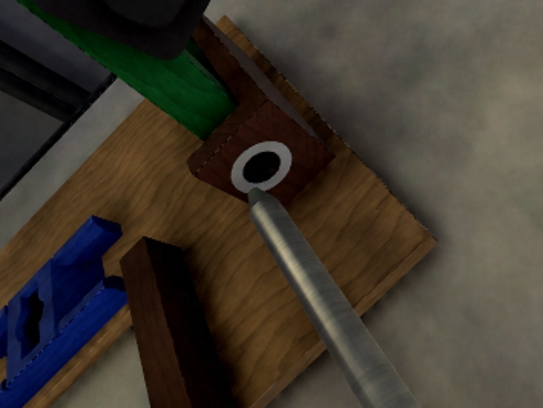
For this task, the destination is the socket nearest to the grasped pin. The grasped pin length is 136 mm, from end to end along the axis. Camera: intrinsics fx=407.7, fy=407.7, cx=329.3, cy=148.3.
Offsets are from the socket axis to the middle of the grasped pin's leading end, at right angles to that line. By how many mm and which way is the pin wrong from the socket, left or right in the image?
6.0 mm left

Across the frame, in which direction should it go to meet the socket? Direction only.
right

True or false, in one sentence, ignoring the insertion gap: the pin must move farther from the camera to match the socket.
True, it must move farther from the camera.

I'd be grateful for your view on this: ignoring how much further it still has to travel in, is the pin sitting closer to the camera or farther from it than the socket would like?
closer

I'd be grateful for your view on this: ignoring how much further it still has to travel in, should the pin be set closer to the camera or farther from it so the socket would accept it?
farther
